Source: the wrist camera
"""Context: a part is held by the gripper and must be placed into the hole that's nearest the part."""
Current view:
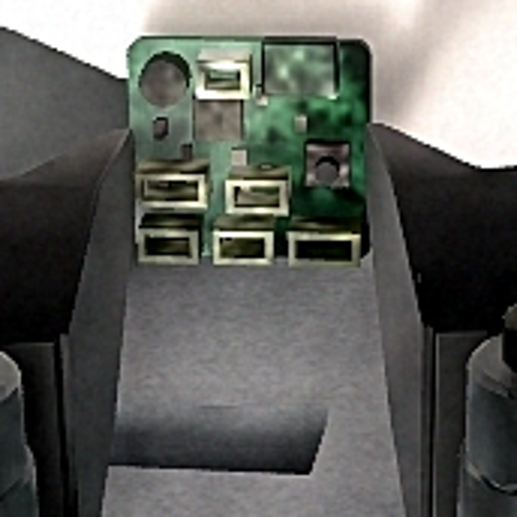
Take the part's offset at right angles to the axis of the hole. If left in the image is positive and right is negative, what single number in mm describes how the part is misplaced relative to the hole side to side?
-7.3 mm

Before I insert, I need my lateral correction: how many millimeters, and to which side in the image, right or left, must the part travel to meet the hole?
7.3 mm, left

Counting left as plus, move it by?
7.3 mm

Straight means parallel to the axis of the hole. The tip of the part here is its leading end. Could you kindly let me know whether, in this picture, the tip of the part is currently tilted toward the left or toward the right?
The tip is tilted toward the left.

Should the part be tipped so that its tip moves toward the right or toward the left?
Its tip should move toward the right.

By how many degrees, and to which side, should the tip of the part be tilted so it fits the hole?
2° to the right

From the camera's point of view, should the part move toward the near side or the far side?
Toward the near side.

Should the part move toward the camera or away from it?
toward

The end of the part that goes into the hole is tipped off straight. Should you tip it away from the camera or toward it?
away

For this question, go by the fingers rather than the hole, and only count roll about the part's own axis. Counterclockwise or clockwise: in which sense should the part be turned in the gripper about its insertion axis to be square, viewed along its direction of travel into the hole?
Counterclockwise

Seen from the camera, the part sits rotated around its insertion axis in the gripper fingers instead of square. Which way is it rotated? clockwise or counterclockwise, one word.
clockwise

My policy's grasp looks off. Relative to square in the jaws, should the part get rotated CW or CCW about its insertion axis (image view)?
CCW
